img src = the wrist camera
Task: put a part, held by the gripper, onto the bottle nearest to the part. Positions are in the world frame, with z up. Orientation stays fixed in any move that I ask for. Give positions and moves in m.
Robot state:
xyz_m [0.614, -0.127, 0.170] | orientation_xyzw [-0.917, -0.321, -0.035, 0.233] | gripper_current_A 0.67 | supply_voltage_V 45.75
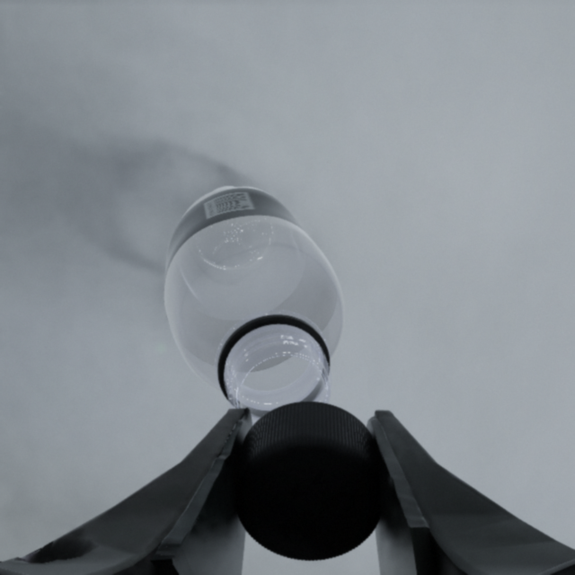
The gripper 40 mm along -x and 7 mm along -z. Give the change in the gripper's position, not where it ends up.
[-0.040, 0.000, -0.007]
